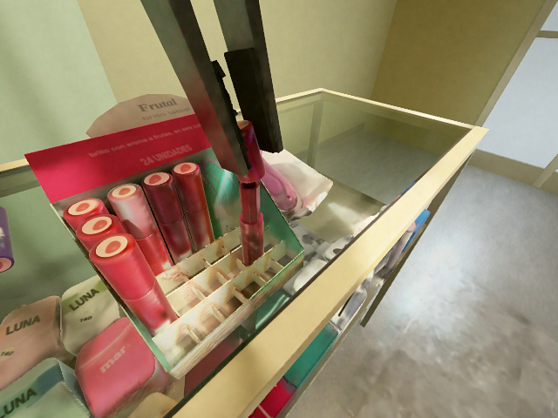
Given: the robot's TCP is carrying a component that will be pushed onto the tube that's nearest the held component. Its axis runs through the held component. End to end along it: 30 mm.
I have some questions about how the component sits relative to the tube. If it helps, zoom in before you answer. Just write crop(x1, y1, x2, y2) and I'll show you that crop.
crop(190, 130, 290, 230)
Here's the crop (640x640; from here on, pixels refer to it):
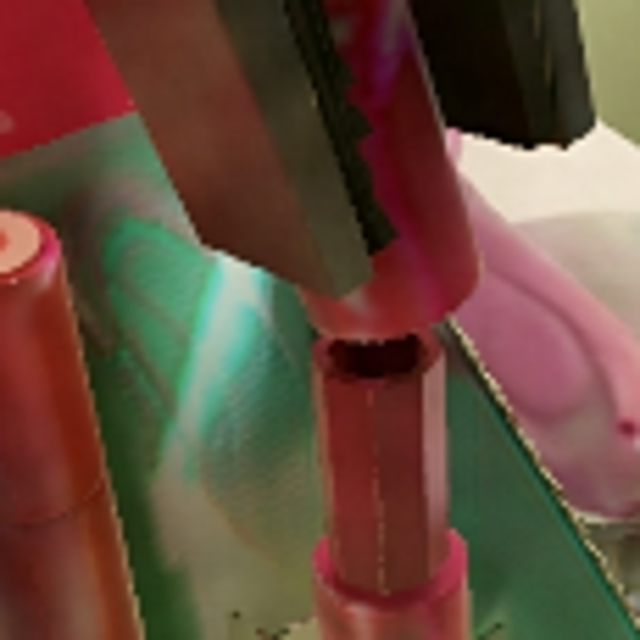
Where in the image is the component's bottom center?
(396, 291)
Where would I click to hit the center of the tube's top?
(377, 349)
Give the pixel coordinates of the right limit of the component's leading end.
(485, 269)
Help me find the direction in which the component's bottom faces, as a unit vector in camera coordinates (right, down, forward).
[0.21, 0.75, 0.63]
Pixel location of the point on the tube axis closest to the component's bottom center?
(373, 288)
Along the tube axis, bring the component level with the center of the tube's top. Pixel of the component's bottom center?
(399, 353)
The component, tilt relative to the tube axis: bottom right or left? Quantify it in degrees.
right, 14 degrees
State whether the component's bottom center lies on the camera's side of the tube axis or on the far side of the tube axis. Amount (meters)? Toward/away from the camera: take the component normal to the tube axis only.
camera's side, 0.0007 m
